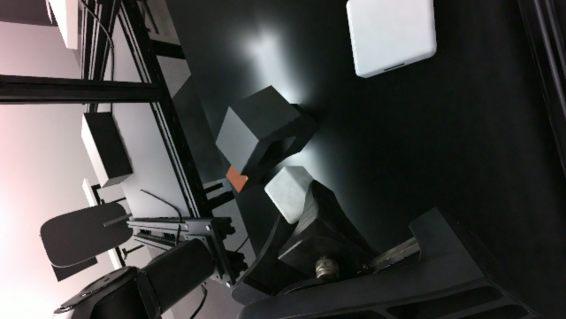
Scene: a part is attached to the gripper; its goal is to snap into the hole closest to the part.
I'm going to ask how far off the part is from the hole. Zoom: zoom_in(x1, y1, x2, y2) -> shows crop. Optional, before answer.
zoom_in(210, 100, 320, 210)
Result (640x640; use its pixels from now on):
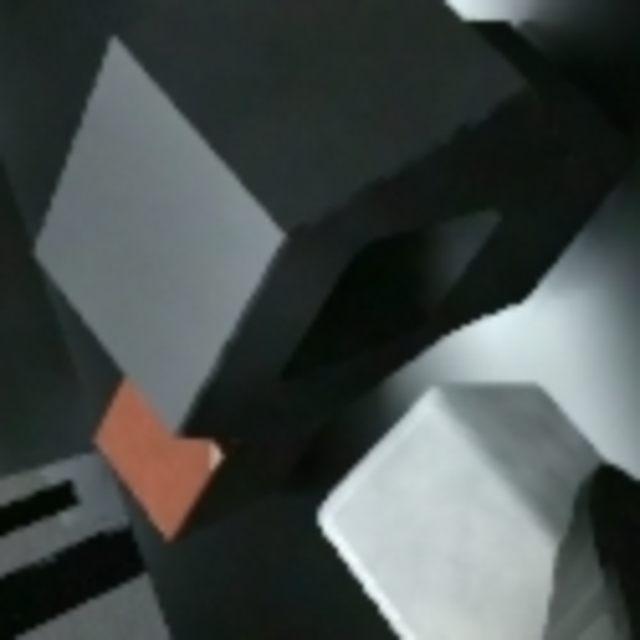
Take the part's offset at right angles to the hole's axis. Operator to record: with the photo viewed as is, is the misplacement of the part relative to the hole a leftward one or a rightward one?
Leftward
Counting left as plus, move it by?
-10.4 mm
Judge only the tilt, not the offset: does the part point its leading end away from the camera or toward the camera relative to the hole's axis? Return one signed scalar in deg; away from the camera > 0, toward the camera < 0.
+4
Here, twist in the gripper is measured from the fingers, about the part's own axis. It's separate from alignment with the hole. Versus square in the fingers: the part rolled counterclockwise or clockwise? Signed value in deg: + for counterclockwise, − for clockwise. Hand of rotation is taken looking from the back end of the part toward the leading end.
-9
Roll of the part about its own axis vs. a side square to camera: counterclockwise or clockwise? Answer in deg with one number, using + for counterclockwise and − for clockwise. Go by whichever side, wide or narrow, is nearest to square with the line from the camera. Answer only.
+24
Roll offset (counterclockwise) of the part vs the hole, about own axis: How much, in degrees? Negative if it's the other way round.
-18
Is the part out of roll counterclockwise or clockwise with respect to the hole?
Clockwise
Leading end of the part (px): (427, 440)
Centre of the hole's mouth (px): (394, 292)
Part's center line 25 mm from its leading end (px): (539, 580)
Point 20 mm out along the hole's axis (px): (482, 392)
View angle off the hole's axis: 70°
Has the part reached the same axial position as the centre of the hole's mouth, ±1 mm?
No
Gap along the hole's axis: 20.0 mm
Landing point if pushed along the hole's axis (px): (341, 338)
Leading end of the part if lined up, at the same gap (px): (482, 392)
